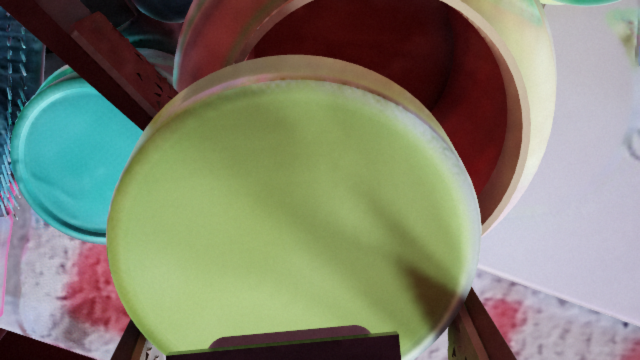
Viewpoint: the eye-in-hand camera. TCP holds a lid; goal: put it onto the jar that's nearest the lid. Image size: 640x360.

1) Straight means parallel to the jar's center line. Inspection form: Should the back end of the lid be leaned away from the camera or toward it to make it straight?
The back end should be leaned 6° toward the camera.
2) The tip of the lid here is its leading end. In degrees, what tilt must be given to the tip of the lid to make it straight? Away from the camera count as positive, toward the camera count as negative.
+6°
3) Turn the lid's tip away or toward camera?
away
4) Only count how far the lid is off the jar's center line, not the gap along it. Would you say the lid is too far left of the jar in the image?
Yes
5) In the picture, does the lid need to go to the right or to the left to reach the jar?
It needs to go to the right.
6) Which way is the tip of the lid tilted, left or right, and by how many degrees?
Left, 3 degrees
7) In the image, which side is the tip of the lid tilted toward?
Left
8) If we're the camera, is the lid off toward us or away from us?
away from us
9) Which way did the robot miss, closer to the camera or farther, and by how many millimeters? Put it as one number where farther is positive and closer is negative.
+17.4 mm
